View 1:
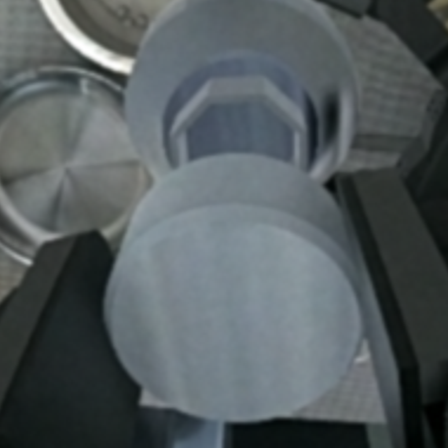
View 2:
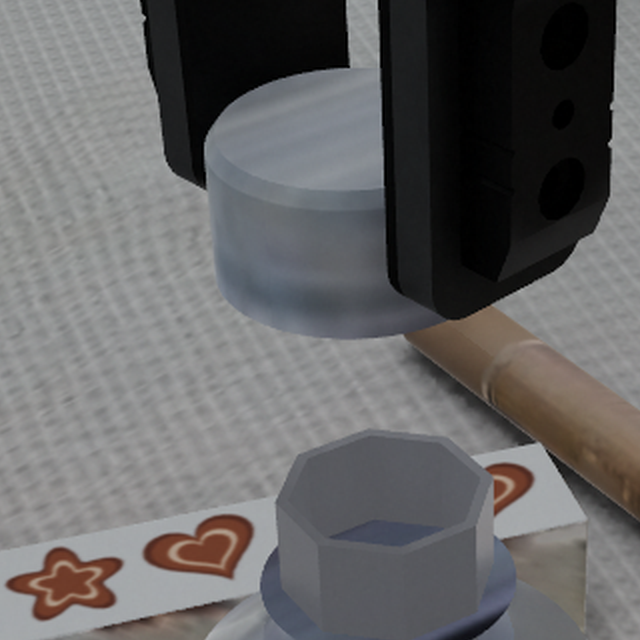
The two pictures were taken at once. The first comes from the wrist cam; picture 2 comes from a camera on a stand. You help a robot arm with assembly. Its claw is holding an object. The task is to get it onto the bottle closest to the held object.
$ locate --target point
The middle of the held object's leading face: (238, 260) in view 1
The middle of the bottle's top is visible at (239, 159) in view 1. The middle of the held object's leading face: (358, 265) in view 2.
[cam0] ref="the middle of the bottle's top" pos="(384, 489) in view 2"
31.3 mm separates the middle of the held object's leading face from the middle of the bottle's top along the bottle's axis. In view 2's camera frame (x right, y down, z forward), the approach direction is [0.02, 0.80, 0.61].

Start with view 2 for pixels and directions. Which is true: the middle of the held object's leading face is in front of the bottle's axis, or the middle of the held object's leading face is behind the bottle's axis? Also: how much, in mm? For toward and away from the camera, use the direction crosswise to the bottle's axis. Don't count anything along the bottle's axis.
in front, 1.2 mm
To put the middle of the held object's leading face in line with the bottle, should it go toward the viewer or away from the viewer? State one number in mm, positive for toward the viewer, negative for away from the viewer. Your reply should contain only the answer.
-1.2
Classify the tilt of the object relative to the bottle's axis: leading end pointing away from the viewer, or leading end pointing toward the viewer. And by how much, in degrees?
toward, 1°
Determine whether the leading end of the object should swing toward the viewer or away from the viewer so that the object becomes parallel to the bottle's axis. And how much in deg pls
away, 1°
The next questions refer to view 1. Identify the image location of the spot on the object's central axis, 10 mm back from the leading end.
(236, 300)
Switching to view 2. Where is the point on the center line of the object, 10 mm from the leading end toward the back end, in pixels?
(354, 182)
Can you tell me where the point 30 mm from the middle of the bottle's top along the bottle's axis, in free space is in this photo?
(376, 269)
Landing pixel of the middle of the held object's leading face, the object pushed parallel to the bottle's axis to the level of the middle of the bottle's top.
(368, 495)
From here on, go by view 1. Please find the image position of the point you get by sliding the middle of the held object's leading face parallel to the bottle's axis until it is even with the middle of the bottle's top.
(240, 171)
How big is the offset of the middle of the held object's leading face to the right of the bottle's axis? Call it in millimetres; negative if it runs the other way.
+0.2
